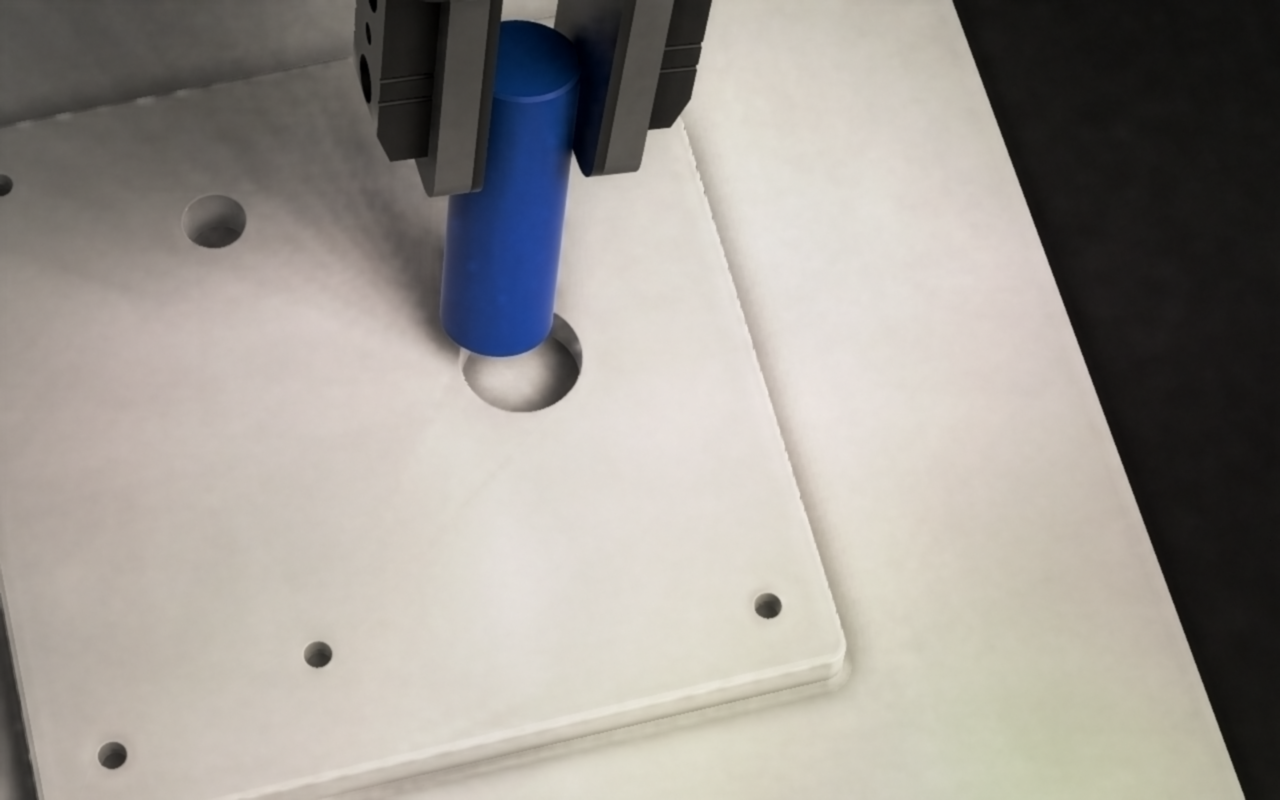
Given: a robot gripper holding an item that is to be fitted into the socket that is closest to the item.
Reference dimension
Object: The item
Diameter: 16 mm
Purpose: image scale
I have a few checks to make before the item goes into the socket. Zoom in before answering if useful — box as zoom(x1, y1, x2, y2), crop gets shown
zoom(220, 0, 790, 570)
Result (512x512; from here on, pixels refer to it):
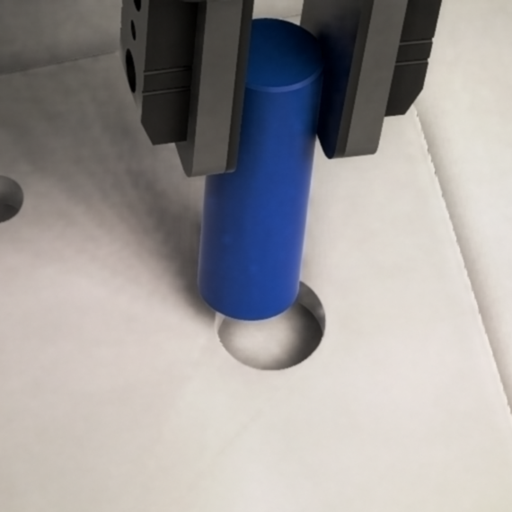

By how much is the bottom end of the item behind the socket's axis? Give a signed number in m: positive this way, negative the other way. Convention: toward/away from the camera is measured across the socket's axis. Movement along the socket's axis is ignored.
0.005

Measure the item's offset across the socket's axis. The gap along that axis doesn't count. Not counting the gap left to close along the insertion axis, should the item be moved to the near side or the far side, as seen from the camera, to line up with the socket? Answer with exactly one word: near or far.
near

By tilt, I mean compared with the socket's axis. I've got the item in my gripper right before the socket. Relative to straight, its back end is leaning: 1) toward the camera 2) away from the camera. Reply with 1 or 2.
2

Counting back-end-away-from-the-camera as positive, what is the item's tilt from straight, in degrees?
15.4 degrees

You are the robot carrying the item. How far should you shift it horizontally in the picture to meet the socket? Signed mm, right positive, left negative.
+4 mm

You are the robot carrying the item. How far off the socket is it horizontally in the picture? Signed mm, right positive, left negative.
-4 mm

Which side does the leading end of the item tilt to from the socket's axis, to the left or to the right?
Left

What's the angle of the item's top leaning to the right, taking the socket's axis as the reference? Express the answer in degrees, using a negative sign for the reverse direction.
4.1

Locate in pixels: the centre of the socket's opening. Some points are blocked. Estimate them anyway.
(270, 320)

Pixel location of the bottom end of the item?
(247, 285)

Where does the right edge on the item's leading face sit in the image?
(298, 288)

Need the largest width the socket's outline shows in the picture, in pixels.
109 px

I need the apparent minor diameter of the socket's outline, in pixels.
96 px

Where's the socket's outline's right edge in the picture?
(325, 320)

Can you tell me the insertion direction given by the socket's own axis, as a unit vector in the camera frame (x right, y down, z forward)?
[-0.04, 0.45, 0.89]

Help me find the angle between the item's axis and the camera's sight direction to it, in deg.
43.9°

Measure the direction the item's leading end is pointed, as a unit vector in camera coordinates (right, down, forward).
[-0.10, 0.67, 0.73]

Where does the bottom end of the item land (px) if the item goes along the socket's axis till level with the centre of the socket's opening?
(248, 293)

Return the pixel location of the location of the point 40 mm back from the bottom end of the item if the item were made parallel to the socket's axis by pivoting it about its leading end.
(246, 154)

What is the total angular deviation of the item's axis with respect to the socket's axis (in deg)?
15.9°

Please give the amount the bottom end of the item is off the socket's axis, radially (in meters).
0.006 m
